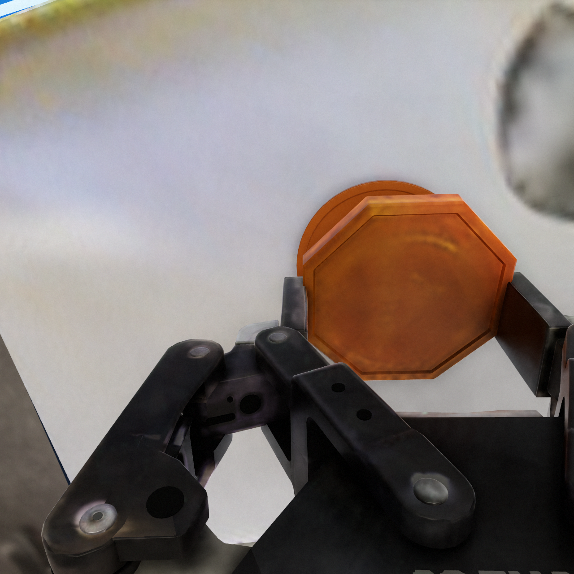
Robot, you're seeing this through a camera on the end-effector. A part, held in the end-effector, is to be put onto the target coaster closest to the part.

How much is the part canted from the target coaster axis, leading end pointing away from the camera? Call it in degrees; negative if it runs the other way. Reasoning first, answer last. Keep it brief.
If it were straight, the part would be seen about 20° from end-on
It's seen about 33° from end-on
Its tail end leans 33 - 20 = 13° farther from the camera, so its leading end points closer to the camera
So: -13
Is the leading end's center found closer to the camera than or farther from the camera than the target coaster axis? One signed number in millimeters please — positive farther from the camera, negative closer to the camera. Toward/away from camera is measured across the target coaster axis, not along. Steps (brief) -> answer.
Leading end at (401, 289), target coaster at (382, 268)
Gap along the axis ≈ 33.2 mm
Pushed straight on, it lands at (395, 259)
Its miss has a component of 7.7 px closer to the camera
Scale that way ≈ 2.5 px/mm
Offset = 7.7 / 2.5 = 3.1 mm
So: -3.1
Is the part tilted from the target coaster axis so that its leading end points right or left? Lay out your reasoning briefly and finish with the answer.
Leading end at (401, 289)
10 mm back along its center line: (406, 306)
If it were straight, that would be at (403, 300)
The difference has a component of 2.6 px right
At about 3.38 px/mm, that's 2.6 / 3.38 = 0.8 mm
Its tail end leans asin(0.8 / 10) = 5° that way, so its leading end points left
So: left
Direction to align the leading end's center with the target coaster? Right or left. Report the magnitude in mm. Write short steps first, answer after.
Leading end at (401, 289), target coaster at (382, 268)
Gap along the axis ≈ 33.2 mm
Pushed straight on, it lands at (395, 259)
Its miss has a component of 13.8 px right
Scale that way ≈ 2.67 px/mm
Offset = 13.8 / 2.67 = 5.2 mm
So: left, 5.2 mm
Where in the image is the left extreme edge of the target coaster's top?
(297, 281)
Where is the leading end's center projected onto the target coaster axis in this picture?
(386, 300)
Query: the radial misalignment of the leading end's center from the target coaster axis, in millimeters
6.0 mm
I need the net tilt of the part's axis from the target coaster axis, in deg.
13°
